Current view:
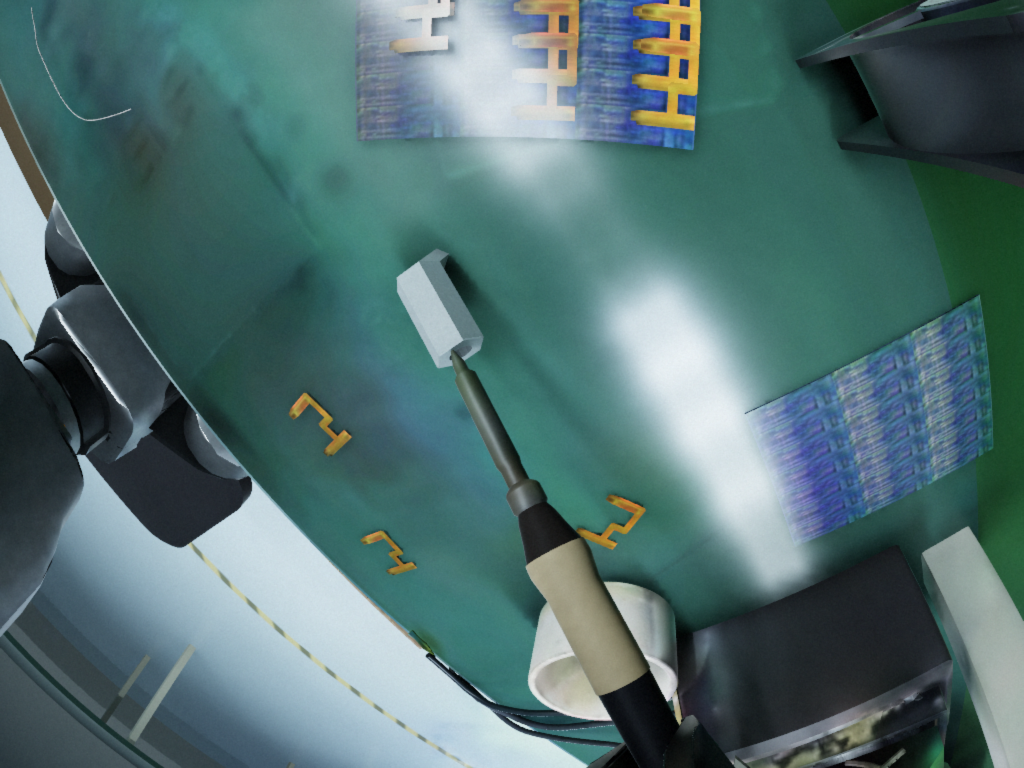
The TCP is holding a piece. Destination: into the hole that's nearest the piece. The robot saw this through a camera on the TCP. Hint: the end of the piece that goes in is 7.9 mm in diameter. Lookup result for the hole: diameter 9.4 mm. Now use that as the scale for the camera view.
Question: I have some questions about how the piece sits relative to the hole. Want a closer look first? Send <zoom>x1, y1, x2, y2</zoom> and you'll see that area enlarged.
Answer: <zoom>410, 320, 510, 420</zoom>
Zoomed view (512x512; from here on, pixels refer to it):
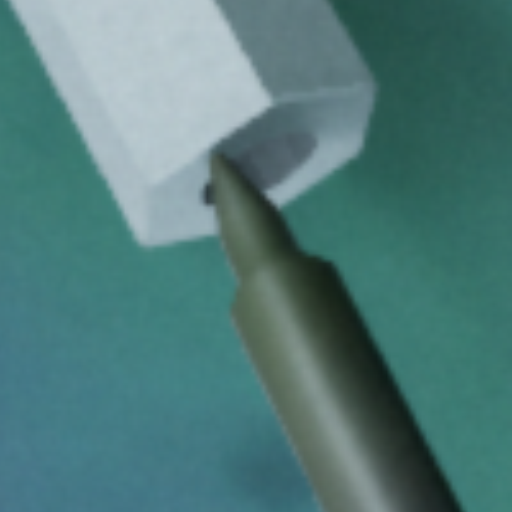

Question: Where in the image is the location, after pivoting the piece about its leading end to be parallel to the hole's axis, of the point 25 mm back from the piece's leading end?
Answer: [389, 466]

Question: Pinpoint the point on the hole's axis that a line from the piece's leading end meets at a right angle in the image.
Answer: [265, 179]

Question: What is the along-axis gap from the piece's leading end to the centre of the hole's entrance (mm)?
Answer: 0.9 mm

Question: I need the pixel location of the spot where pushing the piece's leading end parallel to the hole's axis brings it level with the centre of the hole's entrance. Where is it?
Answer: [210, 147]

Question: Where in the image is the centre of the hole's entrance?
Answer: [259, 169]

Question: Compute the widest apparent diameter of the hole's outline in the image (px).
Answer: 130 px

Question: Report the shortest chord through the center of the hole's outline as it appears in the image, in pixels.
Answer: 45 px

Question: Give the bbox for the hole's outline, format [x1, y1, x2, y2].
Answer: [201, 131, 317, 206]

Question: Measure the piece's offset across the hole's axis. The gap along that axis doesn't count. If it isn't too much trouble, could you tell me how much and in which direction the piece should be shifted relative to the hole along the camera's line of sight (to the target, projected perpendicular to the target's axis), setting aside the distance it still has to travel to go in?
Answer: 8.6 mm away from the camera

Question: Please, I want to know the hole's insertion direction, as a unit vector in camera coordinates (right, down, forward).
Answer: [-0.49, -0.84, 0.25]

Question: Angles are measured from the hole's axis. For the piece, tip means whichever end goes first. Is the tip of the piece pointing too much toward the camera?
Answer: No

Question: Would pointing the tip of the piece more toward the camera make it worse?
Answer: No

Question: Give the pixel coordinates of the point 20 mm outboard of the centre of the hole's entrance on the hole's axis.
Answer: [391, 403]

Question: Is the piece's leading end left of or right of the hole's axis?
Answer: Left

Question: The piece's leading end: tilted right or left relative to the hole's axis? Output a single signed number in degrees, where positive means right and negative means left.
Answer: +2

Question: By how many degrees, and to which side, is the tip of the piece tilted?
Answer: 2° to the right

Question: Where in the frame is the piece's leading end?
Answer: [216, 158]

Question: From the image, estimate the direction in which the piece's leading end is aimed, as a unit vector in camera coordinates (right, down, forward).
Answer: [-0.43, -0.79, 0.43]

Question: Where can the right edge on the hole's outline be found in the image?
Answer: [317, 137]

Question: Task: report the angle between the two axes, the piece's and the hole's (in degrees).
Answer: 11 deg
